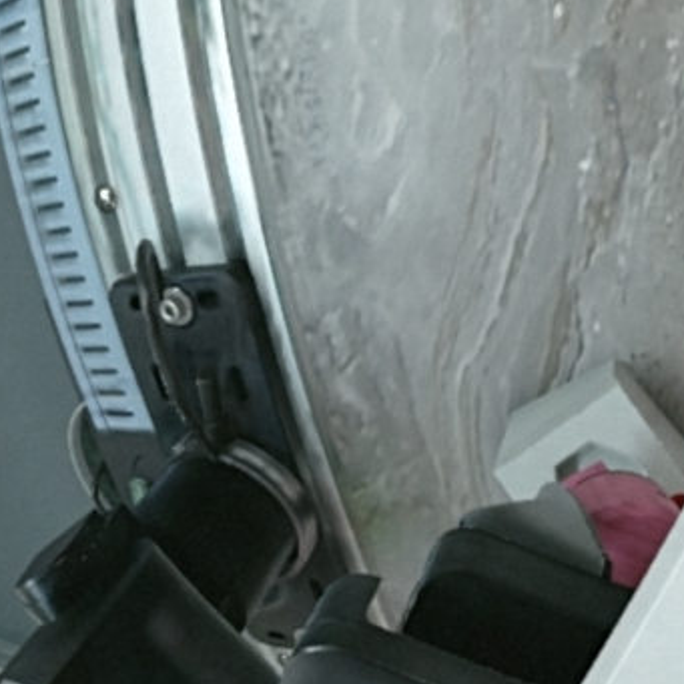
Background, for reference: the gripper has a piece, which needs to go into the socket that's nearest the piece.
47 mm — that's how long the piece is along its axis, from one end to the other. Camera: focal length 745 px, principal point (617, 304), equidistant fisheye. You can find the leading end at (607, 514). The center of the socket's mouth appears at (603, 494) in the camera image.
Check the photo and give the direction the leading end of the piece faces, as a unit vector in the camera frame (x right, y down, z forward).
[-0.13, -0.02, 0.99]
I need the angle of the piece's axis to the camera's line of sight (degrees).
18
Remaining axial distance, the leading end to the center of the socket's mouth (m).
0.0267 m
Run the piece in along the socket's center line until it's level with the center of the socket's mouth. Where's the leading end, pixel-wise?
(600, 487)
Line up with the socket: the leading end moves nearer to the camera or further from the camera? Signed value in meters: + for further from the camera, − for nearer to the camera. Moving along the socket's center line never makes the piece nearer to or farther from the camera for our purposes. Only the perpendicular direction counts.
+0.0024
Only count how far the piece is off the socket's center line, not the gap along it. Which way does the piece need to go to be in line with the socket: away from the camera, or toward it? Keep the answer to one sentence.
It needs to go away from the camera.
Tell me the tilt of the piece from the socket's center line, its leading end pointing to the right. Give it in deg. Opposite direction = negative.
-2
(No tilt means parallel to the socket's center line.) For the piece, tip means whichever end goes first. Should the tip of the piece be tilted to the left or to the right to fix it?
The tip should be tilted to the right.
